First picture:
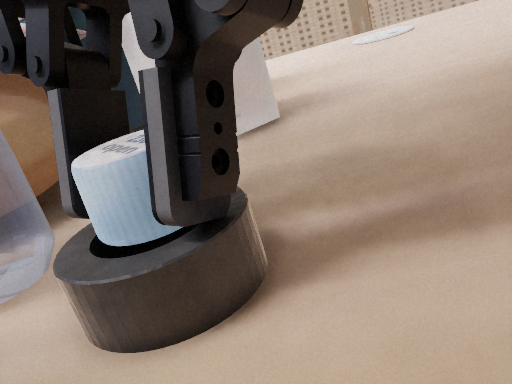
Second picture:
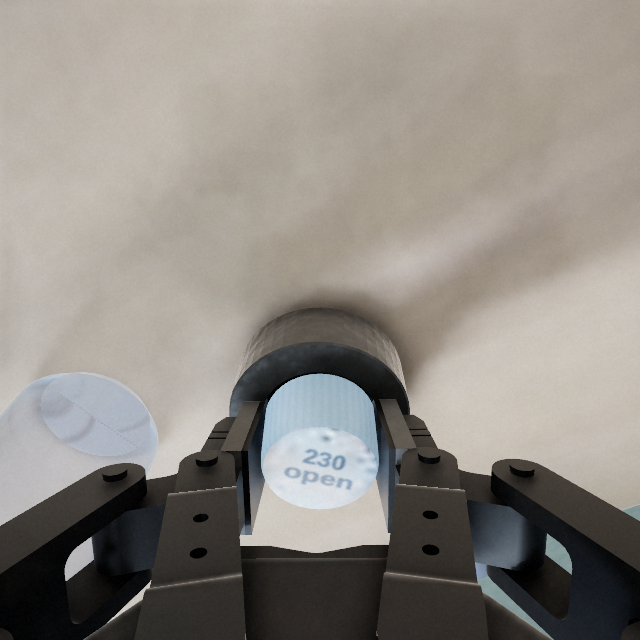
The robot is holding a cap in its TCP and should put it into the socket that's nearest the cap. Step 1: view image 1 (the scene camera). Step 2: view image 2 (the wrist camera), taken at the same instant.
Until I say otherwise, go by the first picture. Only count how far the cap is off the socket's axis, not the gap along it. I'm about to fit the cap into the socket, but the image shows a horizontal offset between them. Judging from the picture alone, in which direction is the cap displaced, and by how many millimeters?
Right, 2.0 mm.
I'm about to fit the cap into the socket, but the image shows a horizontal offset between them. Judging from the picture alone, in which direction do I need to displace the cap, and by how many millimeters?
Left, 2.0 mm.
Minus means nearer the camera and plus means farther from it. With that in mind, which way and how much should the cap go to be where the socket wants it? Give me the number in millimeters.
-1.1 mm
